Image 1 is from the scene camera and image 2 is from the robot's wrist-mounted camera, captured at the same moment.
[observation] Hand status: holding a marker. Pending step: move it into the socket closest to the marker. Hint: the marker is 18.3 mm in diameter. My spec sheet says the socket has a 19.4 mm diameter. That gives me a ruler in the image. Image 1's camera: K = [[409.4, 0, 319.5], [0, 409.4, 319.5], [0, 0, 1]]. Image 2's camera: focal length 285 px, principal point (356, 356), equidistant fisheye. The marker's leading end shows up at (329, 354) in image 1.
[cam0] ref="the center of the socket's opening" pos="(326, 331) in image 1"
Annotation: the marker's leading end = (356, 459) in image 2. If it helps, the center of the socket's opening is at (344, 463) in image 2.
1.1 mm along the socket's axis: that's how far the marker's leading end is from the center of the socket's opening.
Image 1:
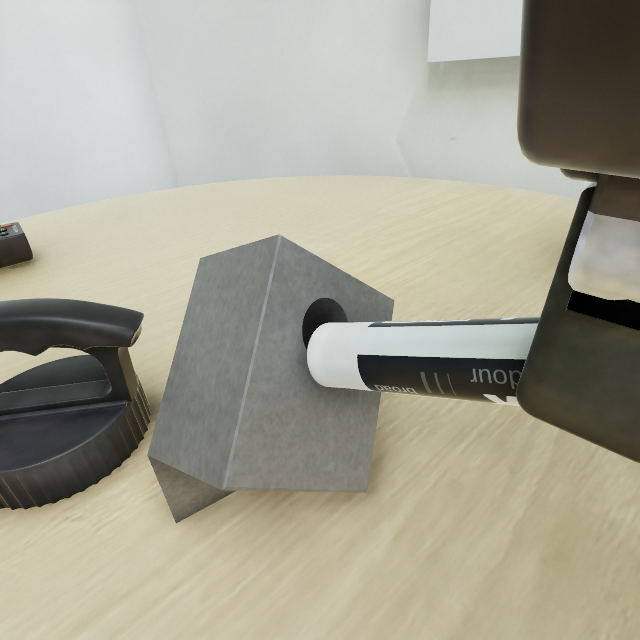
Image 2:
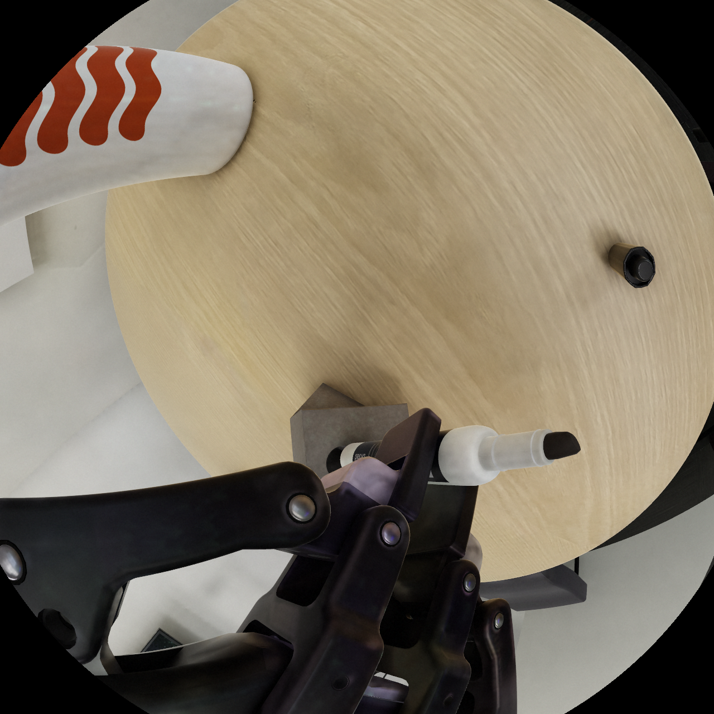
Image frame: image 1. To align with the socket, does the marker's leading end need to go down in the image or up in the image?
up
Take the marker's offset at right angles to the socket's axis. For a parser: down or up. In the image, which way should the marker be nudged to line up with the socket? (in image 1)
up
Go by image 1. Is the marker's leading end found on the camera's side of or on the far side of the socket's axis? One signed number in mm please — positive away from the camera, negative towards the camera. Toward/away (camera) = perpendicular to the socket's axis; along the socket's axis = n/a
0
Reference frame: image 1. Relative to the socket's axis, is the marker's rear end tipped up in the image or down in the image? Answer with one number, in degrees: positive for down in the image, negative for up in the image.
0
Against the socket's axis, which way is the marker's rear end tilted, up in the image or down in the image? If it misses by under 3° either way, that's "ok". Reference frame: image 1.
ok
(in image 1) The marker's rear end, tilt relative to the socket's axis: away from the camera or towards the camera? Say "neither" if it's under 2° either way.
neither
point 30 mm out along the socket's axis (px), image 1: (417, 328)
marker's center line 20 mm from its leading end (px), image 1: (386, 356)
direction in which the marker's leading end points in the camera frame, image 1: [-0.70, 0.04, 0.71]
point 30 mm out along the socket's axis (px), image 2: (366, 465)
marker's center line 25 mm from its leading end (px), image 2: (376, 459)
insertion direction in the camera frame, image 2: [-0.36, 0.32, 0.87]
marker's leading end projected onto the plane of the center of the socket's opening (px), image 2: (355, 459)
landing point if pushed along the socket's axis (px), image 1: (326, 354)
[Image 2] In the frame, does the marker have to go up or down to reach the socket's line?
It has to go down in the frame.
